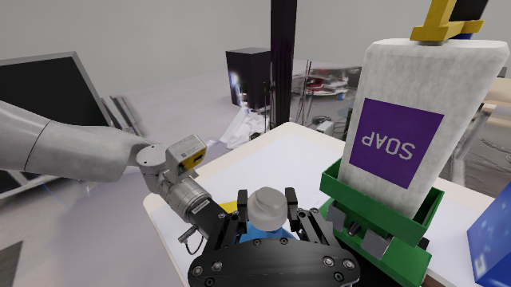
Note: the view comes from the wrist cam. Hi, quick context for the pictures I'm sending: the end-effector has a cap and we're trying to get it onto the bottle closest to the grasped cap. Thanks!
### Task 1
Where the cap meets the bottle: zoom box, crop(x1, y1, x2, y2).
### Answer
crop(230, 180, 330, 280)
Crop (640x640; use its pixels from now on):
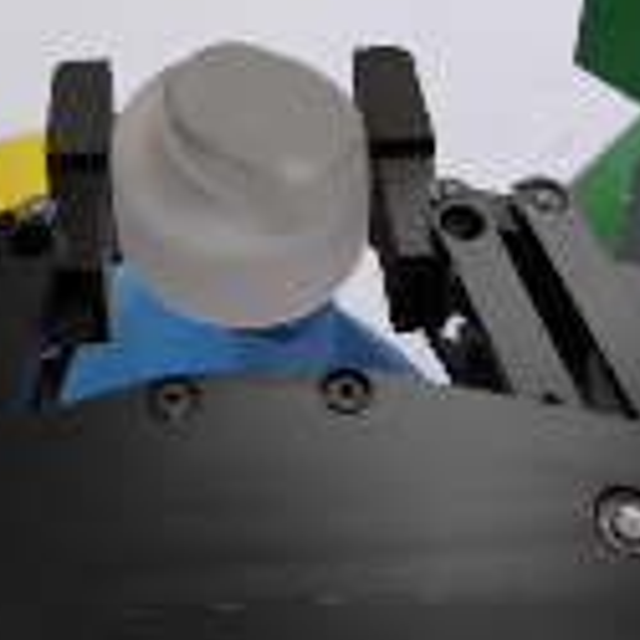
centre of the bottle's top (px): (275, 294)
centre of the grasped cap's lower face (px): (241, 212)
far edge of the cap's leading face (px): (240, 114)
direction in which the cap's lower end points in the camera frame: [0.06, 0.84, 0.55]
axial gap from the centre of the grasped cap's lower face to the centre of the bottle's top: 29.6 mm
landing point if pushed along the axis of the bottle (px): (247, 345)
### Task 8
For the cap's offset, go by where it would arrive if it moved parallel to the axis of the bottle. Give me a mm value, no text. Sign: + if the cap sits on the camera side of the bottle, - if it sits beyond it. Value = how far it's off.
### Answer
8.1
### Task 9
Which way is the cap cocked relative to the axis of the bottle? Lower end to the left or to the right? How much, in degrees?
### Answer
0.0 deg
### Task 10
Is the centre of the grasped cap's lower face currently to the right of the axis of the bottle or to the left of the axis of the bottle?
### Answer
left
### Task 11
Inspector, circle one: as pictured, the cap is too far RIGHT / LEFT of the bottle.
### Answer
Left
